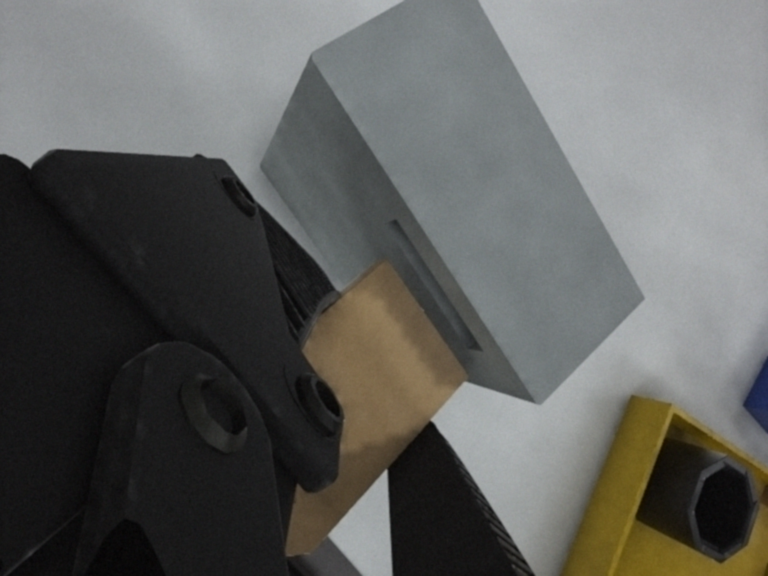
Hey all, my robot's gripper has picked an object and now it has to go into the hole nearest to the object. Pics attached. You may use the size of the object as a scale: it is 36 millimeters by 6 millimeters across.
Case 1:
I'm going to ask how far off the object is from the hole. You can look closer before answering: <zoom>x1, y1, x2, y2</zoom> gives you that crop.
<zoom>310, 160, 610, 460</zoom>
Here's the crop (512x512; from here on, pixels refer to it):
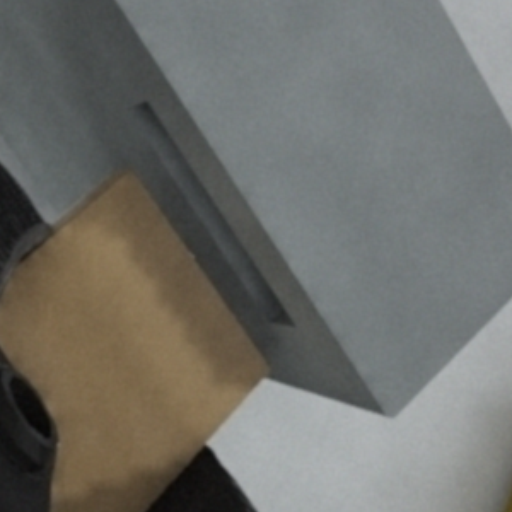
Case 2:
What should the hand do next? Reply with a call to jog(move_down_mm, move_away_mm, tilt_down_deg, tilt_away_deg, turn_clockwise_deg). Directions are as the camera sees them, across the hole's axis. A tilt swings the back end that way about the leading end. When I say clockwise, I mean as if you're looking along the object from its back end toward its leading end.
jog(-4.1, -5.6, -4, 7, -2)
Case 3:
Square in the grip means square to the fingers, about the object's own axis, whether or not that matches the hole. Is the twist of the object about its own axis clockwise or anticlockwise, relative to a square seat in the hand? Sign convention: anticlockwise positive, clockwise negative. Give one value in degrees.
0
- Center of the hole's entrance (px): [211, 218]
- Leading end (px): [193, 272]
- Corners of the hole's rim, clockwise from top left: [126, 108], [147, 100], [297, 327], [269, 322]
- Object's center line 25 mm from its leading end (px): [67, 395]
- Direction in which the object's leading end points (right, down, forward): [0.68, -0.61, 0.41]
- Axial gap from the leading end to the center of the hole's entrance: 5 mm
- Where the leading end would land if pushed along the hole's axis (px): [219, 250]
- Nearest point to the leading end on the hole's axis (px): [184, 241]
